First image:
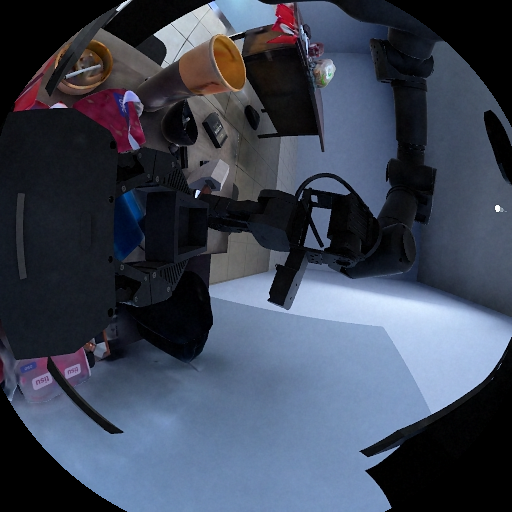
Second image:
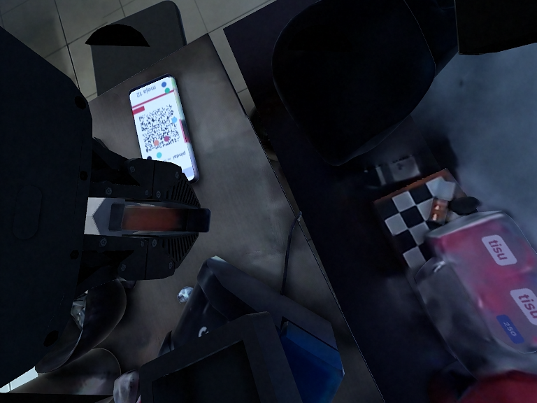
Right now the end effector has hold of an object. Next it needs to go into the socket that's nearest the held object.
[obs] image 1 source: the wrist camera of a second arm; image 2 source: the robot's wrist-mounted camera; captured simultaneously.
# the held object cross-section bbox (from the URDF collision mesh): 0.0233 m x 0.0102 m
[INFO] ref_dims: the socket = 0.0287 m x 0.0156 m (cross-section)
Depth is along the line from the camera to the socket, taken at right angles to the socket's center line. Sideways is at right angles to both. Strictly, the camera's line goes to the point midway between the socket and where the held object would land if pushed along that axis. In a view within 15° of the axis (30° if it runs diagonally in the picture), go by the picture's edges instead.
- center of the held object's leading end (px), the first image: [209, 187]
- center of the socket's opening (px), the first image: [210, 184]
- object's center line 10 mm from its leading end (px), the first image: [206, 191]
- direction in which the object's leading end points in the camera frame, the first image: [0.35, -0.89, 0.28]
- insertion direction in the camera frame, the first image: [0.24, -0.91, 0.34]
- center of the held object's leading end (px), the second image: [124, 217]
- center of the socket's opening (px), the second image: [117, 217]
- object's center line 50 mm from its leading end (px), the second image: [176, 219]
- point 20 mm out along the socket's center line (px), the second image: [135, 218]
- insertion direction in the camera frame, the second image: [-0.99, -0.03, 0.17]
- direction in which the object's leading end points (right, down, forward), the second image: [-1.00, -0.03, 0.05]
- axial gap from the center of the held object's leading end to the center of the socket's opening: 7.7 mm
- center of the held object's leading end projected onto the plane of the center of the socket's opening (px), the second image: [117, 217]
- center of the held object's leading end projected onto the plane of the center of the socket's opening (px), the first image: [210, 184]

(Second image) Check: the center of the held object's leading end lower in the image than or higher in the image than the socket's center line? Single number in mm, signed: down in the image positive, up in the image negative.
0.1

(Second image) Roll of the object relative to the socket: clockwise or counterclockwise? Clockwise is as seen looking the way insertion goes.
clockwise

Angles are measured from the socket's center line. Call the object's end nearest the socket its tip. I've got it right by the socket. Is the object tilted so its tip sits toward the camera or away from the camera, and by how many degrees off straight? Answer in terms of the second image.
Tip toward the camera, 7°

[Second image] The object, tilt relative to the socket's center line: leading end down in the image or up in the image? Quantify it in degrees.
down, 1 degree

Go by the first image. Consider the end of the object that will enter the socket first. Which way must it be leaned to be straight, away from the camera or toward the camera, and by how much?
Away from the camera, 5°
